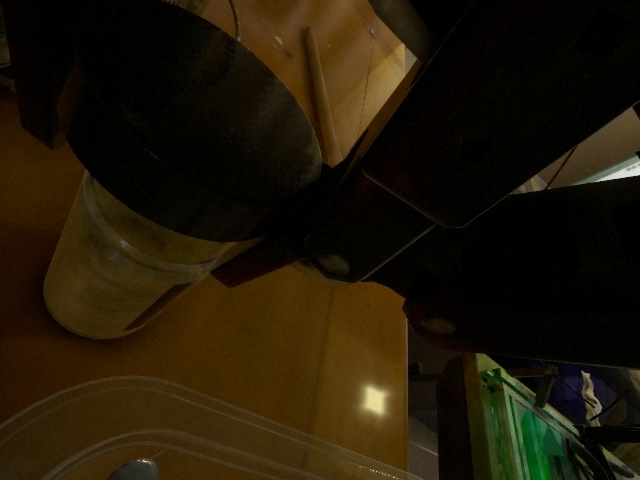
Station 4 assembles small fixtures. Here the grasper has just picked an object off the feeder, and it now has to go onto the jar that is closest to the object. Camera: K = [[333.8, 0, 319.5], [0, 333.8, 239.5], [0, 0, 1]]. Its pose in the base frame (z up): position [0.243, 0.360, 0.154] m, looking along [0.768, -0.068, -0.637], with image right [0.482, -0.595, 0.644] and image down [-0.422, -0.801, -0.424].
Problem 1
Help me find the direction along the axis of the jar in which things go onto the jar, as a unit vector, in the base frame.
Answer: [0.00, 0.00, -1.00]
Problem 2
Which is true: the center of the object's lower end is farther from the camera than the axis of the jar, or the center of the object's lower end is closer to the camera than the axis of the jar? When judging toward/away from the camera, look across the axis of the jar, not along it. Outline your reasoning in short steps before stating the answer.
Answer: Lower end at x=197, y=143, jar at x=198, y=171
Gap along the axis ≈ 15.1 mm
Pushed straight on, it lands at x=170, y=184
Its miss has a component of 26.0 px closer to the camera
Scale that way ≈ 3.17 px/mm
Offset = 26.0 / 3.17 = 8.2 mm
Final answer: Closer
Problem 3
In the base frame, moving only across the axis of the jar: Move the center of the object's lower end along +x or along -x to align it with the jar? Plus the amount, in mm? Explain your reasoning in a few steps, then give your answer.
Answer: Move right ≈ 3.3 mm, along [0.44, -0.90, 0.00]
Move farther from the camera ≈ 8.2 mm, along [0.90, 0.44, 0.00]
x: 3.3 × 0.44 + 8.2 × 0.9 = 8.8 mm
Final answer: +x, 8.8 mm
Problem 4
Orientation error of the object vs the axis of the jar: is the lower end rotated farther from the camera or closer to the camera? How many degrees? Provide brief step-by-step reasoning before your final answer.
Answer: Lower end at x=197, y=143
10 mm back along its center line: x=222, y=108
If it were straight, that would be at x=220, y=109
The difference has a component of 2.2 px farther from the camera
At about 3.33 px/mm, that's 2.2 / 3.33 = 0.7 mm
Its rear end leans asin(0.7 / 10) = 4° that way, so its lower end points closer to the camera
Final answer: Closer, 4°
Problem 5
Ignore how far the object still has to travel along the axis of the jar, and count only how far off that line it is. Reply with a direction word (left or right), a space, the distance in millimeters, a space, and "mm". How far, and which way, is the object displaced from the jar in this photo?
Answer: left 3.3 mm
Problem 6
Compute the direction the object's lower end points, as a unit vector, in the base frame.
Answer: [-0.06, -0.03, -1.00]
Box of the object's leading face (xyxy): [56, 52, 288, 242]
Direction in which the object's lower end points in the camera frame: [-0.65, 0.47, 0.59]
